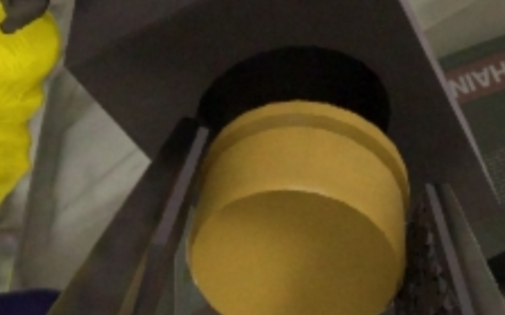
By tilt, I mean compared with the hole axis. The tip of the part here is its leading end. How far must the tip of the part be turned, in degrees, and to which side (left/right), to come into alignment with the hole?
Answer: 11 degrees, left
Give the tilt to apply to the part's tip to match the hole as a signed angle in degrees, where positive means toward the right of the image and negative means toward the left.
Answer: -11°
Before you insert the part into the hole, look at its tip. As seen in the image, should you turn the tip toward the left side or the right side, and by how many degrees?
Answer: The left side, 11 degrees
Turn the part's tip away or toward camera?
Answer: toward
